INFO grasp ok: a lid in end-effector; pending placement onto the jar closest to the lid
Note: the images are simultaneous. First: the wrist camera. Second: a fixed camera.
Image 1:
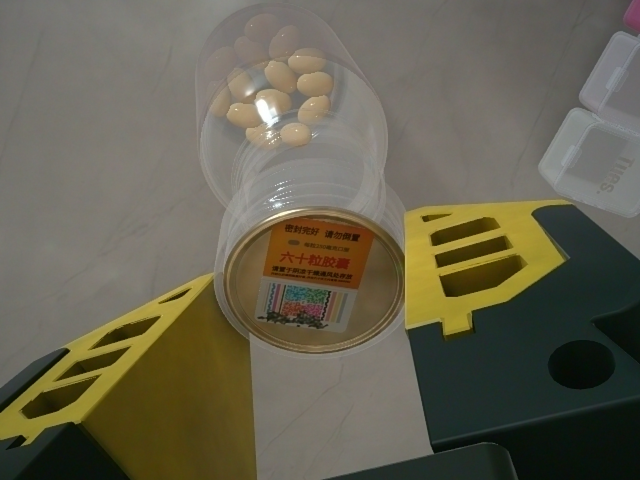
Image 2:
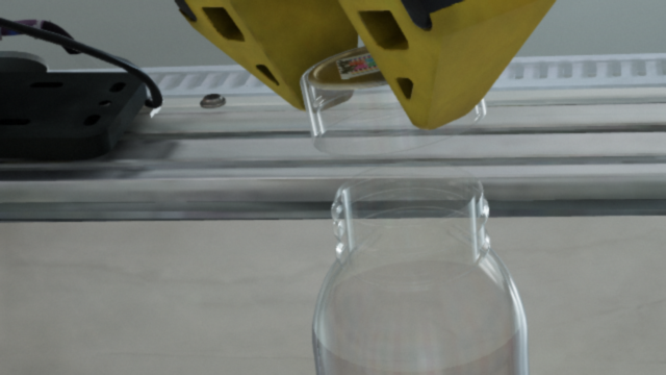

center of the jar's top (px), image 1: (313, 204)
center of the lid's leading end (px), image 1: (315, 241)
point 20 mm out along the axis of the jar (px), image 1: (329, 251)
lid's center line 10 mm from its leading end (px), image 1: (316, 271)
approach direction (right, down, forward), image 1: [-0.16, -0.50, 0.85]
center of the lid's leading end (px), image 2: (399, 125)
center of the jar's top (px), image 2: (408, 192)
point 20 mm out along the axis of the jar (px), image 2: (401, 109)
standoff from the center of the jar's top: 15.5 mm
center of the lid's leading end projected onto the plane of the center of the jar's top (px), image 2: (404, 188)
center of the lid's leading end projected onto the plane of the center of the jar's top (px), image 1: (304, 206)

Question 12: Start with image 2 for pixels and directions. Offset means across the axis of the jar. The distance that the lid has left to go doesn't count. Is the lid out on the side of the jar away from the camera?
Yes

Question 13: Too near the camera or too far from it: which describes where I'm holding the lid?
Too far from it.

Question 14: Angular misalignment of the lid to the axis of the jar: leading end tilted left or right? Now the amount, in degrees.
7° right

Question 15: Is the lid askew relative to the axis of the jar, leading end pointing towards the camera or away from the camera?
towards

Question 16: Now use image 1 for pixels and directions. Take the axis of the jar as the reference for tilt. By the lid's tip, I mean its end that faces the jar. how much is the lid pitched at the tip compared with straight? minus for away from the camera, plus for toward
+2°

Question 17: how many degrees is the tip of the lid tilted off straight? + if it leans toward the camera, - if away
+2°

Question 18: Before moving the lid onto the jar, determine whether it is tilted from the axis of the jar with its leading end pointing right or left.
right

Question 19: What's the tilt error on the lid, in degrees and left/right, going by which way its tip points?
9° right
